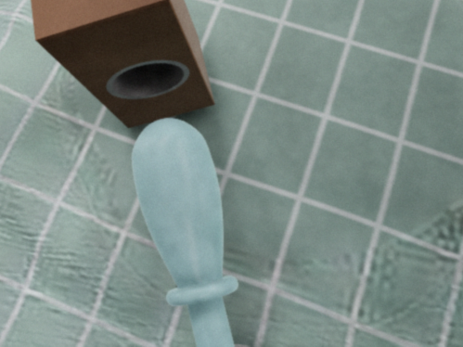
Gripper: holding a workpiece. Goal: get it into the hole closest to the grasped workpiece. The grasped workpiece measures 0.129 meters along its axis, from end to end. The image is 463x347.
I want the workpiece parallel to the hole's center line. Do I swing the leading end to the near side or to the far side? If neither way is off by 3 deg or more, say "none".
far side
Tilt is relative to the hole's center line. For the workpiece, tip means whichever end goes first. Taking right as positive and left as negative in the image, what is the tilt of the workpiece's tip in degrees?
-2°
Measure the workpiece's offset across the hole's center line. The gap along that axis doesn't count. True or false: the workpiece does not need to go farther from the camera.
False
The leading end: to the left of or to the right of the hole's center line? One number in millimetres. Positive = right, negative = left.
2.3
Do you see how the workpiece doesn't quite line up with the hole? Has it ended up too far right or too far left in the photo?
It's ended up too far right.
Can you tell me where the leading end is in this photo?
(161, 120)
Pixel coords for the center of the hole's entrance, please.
(148, 80)
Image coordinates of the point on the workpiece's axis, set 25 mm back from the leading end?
(175, 180)
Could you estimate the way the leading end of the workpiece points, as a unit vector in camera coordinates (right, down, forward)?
[-0.22, -0.94, 0.25]
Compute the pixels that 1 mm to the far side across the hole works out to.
1.0
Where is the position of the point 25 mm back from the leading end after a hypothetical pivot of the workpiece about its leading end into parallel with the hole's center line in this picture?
(173, 179)
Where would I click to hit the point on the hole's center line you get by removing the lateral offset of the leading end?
(158, 134)
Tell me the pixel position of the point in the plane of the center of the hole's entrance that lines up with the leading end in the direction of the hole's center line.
(149, 62)
